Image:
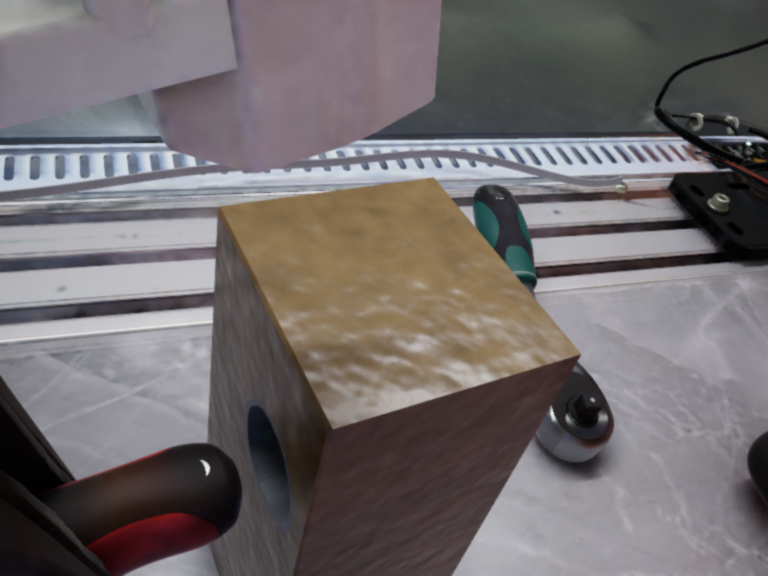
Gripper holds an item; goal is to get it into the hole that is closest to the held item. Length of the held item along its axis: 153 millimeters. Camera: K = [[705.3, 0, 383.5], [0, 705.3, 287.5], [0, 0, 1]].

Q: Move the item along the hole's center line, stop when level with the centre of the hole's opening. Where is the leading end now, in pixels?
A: (256, 471)
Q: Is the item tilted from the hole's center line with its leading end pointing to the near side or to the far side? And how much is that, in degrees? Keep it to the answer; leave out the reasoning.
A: Near side, 5 degrees
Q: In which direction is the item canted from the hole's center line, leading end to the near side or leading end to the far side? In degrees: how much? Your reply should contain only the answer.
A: Near side, 5 degrees
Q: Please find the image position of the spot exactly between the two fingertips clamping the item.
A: (59, 559)
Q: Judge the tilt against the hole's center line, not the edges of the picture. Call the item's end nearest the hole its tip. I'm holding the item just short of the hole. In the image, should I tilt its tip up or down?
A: Down
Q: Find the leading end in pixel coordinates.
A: (237, 477)
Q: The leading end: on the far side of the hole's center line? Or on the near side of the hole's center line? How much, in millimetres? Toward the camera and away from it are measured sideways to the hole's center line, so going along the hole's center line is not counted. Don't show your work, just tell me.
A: Far side, 10.3 mm
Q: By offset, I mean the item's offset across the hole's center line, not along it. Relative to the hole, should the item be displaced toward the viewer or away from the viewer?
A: Toward the viewer
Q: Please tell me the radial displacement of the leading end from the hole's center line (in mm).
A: 10.3 mm
